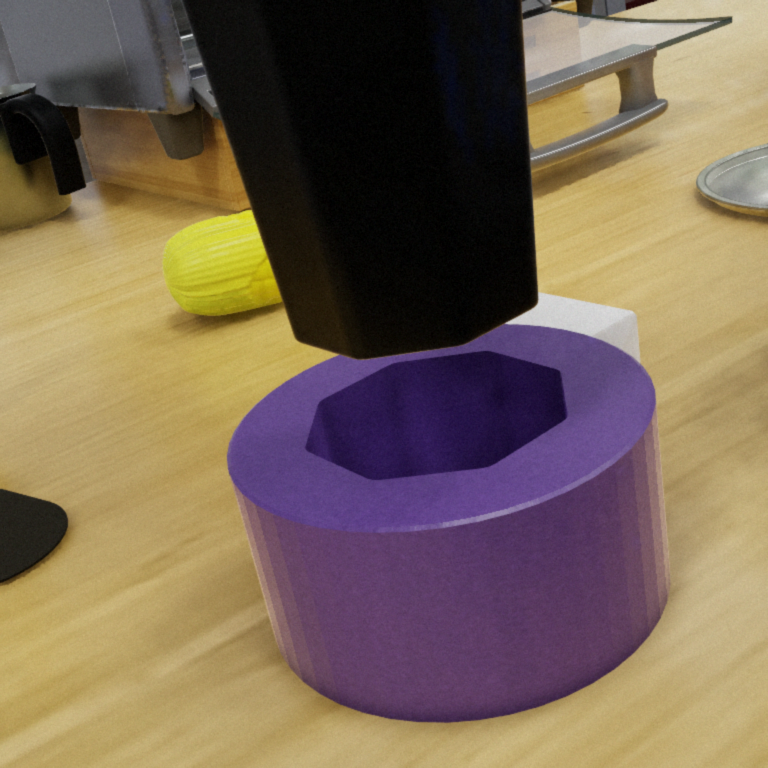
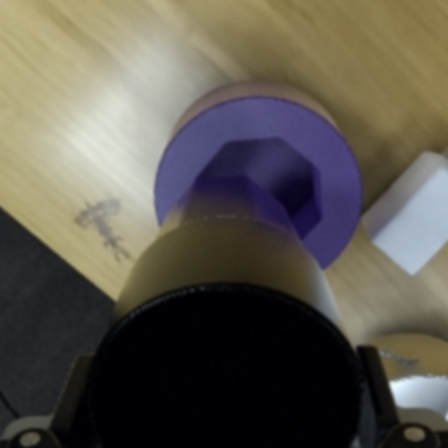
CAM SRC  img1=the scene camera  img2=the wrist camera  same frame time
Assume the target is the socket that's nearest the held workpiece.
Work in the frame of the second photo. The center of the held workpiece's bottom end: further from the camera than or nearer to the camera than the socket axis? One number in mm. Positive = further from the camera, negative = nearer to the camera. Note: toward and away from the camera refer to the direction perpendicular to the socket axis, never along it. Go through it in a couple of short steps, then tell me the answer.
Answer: The second photo: leading end at (226, 230), socket at (258, 199)
The first photo: leading end at (417, 307), socket at (435, 409)
Let g be the gap along the axis, d the offset away from the second photo's camera, and s the offset to the right in the second photo
s ≈ -15.1 mm
In the second photo it looks 12.3 mm out along the axis: 0.34 g + 0.94 d + 0.07 s = 12.3
In the first photo it looks 21.7 mm out along the axis: 0.9 g - 0.08 d + 0.44 s = 21.7
Solving: g = 31.7 mm, d = 2.7 mm
Final answer: 2.7
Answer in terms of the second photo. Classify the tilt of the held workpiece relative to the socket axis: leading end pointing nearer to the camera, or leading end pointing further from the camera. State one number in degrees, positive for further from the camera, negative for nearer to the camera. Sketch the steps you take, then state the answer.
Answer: If it were straight, the held workpiece would be seen about 22° from end-on
It's seen about 22° from end-on
Its back end leans 22 - 22 = 0°
Final answer: 0
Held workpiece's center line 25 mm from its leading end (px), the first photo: (396, 193)
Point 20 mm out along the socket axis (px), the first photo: (421, 331)
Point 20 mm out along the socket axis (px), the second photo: (260, 214)
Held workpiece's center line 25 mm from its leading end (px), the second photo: (226, 253)
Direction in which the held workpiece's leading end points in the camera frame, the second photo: [0.04, -0.51, 0.86]
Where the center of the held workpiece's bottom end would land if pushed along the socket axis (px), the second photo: (227, 206)
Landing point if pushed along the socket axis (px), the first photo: (441, 439)
